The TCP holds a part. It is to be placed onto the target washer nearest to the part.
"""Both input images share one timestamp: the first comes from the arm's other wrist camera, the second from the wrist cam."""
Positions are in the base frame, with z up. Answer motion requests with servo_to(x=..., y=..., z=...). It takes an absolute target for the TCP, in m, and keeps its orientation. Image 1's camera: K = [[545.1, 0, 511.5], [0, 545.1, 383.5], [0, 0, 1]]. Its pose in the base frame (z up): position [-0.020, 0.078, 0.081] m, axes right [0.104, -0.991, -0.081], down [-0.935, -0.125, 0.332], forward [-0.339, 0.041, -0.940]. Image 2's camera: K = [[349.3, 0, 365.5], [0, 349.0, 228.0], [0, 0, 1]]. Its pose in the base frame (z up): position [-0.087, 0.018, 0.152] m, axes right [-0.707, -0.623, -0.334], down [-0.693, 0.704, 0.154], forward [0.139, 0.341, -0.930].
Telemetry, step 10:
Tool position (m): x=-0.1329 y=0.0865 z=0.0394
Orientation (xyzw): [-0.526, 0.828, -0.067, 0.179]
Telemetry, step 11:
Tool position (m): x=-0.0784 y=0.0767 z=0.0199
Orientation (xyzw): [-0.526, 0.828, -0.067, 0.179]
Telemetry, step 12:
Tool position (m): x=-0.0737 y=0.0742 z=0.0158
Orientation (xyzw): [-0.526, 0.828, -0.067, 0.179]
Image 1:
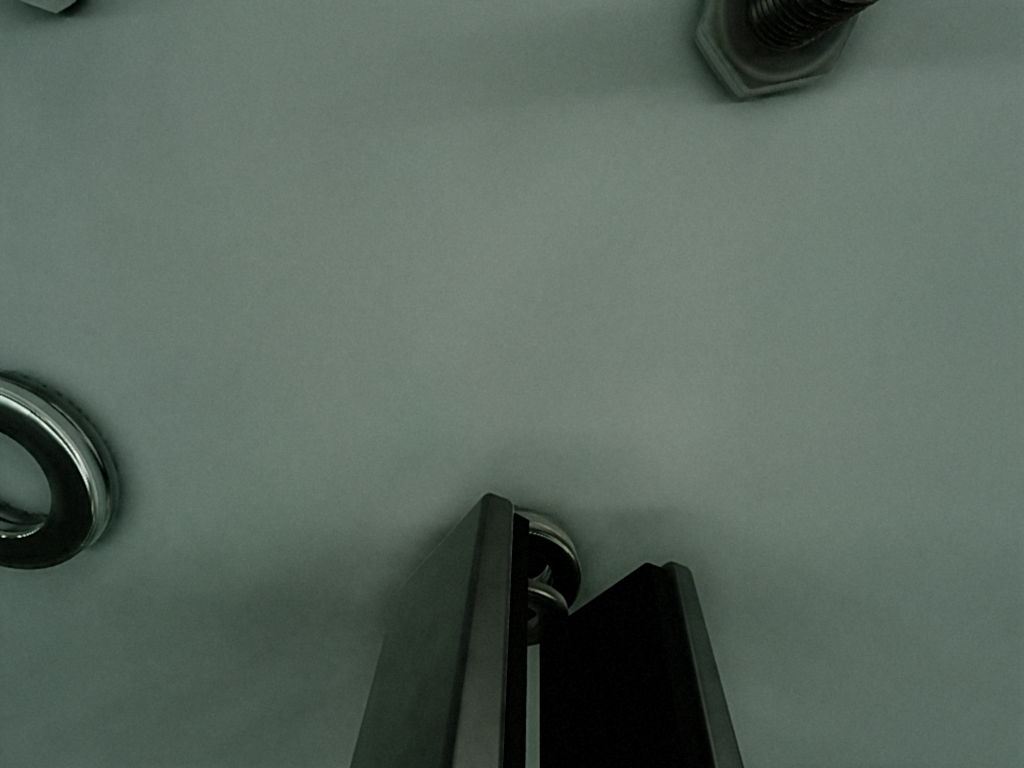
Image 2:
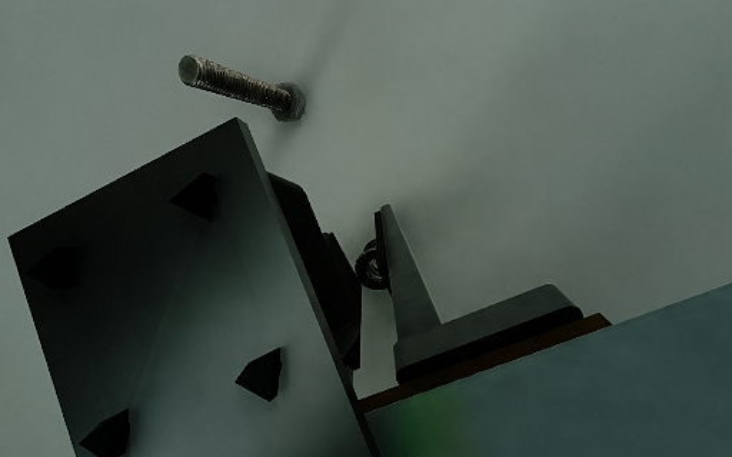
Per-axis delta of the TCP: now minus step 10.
x=0.0592 y=-0.0123 z=-0.0236

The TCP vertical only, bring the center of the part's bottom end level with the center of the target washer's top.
servo_to(x=-0.0737, y=0.0742, z=0.0104)

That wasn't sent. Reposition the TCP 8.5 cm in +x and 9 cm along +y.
servo_to(x=0.0113, y=0.1642, z=0.0158)
